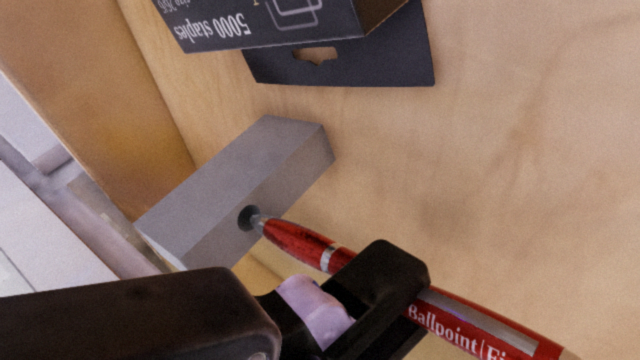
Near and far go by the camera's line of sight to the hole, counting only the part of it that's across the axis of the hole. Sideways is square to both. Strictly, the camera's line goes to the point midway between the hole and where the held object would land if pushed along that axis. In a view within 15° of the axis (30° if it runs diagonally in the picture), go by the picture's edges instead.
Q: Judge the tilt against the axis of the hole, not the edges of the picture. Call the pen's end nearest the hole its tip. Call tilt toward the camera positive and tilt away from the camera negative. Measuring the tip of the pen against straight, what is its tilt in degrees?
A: -4.6°
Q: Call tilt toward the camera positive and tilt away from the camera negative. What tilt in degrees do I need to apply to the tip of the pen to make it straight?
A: +4.6°
